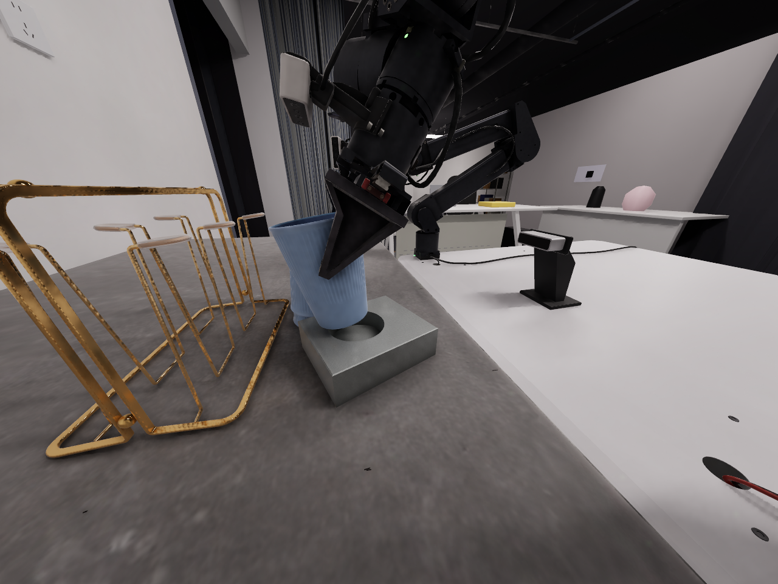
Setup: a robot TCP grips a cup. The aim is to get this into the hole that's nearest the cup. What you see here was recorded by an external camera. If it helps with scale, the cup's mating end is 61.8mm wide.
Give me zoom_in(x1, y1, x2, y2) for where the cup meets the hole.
zoom_in(230, 140, 450, 360)
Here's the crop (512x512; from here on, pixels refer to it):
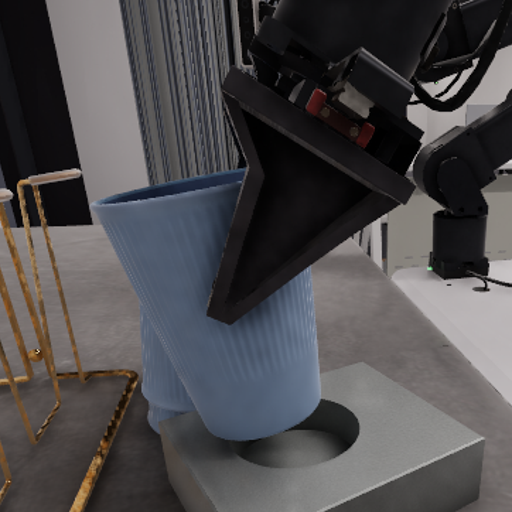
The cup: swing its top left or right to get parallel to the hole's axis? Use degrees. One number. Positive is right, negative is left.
10
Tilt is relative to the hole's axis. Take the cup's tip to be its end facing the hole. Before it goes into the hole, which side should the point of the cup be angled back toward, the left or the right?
It should be angled back toward the left.
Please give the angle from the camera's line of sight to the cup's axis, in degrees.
62
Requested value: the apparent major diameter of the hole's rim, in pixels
132
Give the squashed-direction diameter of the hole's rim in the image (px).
70
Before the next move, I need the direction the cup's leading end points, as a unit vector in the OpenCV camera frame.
[0.17, 0.90, 0.41]
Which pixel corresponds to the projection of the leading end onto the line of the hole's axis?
(294,414)
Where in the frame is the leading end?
(264,408)
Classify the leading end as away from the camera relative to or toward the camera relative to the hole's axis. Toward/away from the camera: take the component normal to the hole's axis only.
away
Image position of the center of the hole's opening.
(294,428)
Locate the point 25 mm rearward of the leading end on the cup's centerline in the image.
(251,362)
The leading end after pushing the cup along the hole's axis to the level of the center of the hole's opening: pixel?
(265,422)
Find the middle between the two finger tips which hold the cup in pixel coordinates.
(222,296)
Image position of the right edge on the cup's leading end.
(321,394)
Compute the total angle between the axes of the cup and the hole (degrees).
10
